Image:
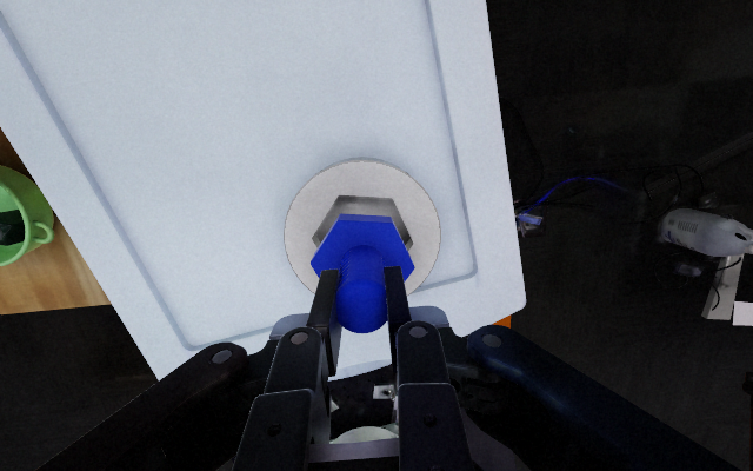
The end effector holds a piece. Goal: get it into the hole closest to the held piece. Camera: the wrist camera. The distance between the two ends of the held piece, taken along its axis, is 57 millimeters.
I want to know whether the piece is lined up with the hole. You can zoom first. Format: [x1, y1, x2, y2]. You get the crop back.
[260, 120, 450, 310]
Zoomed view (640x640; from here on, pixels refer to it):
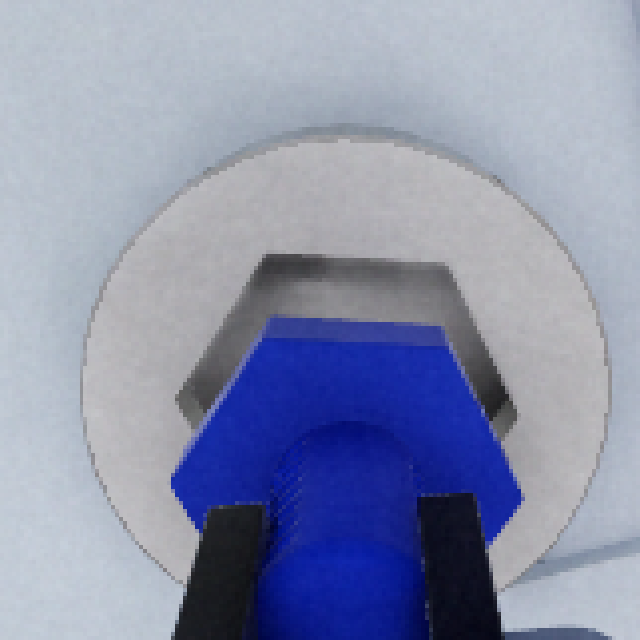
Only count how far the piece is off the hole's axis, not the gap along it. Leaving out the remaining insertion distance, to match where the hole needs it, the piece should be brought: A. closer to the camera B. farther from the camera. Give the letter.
A
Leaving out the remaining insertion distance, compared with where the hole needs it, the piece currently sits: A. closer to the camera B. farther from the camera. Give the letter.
B
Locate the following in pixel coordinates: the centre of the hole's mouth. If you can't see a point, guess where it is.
(348, 408)
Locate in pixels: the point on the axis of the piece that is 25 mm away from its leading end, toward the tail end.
(348, 524)
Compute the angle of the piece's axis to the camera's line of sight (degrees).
21.2
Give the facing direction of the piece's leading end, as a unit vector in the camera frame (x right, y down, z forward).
[-0.04, -0.30, 0.95]
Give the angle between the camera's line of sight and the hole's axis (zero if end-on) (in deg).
19.0
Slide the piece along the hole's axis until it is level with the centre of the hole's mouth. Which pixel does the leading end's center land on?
(348, 433)
